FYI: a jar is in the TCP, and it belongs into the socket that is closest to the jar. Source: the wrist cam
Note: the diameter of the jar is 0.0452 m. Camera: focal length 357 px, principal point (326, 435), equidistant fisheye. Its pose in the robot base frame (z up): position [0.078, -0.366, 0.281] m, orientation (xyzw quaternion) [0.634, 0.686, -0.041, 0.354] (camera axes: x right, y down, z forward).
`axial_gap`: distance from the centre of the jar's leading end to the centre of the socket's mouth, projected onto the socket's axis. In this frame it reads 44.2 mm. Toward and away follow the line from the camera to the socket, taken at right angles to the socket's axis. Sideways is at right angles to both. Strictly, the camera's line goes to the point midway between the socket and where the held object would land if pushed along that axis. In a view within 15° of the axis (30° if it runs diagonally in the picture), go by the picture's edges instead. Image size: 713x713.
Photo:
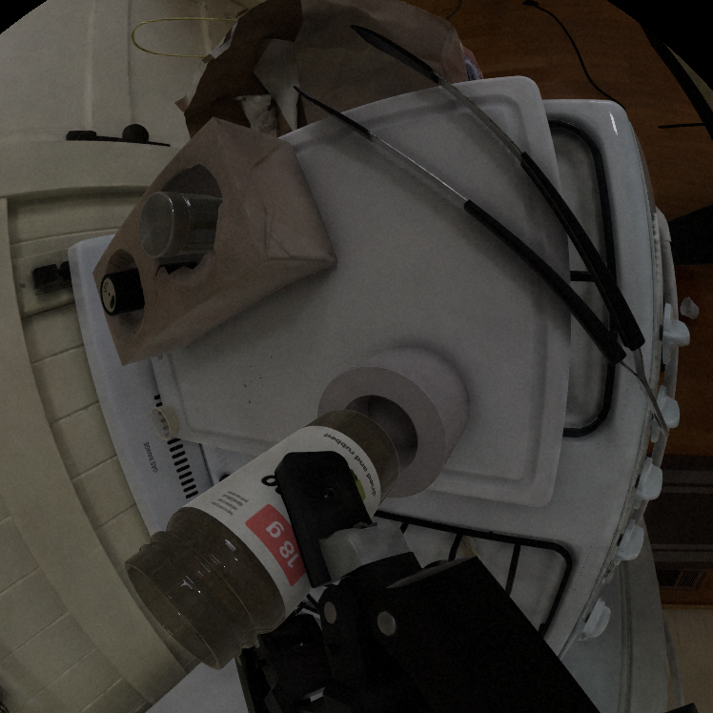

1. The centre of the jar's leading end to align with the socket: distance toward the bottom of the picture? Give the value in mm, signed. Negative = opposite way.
0.7
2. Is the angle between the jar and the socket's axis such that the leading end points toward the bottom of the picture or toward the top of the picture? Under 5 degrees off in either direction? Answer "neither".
neither
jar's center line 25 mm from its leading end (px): (322, 484)
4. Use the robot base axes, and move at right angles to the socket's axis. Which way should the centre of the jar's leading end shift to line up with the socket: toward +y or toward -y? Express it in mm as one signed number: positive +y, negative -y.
-9.6
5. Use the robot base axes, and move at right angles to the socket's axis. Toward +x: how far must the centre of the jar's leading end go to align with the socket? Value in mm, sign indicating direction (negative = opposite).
12.0
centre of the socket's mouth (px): (377, 436)
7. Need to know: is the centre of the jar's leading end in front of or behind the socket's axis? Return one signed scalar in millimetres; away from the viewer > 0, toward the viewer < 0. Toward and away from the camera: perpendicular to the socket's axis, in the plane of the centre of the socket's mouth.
-15.3
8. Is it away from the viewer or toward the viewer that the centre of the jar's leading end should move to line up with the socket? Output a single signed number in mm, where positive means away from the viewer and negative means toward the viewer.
15.3
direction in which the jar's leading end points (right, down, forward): [0.53, -0.40, 0.75]
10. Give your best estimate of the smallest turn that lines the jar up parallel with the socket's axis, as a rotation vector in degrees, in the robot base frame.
[0, 0, 0]
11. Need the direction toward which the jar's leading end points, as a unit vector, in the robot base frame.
[0.00, -0.01, -1.00]
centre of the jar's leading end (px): (353, 455)
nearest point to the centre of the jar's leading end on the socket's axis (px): (336, 473)
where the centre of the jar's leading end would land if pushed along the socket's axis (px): (393, 419)
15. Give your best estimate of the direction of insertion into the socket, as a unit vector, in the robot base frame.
[0.00, 0.00, -1.00]
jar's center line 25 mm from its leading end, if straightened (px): (322, 484)
